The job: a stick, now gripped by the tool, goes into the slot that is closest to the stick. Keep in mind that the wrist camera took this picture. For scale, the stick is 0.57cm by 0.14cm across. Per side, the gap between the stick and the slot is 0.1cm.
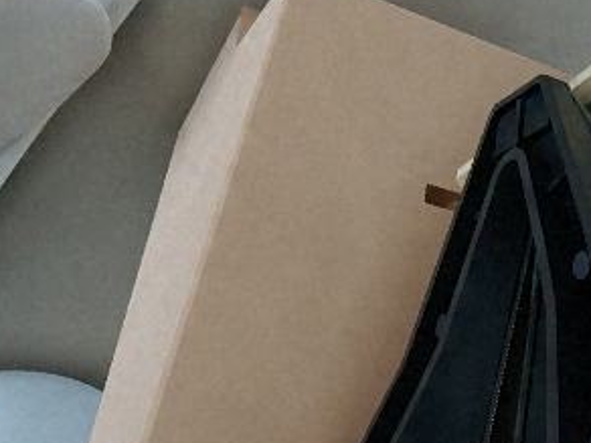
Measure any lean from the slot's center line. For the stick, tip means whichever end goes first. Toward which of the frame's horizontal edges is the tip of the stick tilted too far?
Toward the bottom edge
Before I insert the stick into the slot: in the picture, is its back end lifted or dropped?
Lifted
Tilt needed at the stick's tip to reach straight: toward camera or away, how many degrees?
Away, 10°
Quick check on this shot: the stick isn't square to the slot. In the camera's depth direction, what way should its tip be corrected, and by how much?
Away from the camera, 10°
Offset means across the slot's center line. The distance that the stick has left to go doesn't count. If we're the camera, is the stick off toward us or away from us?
toward us
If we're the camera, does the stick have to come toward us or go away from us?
away from us
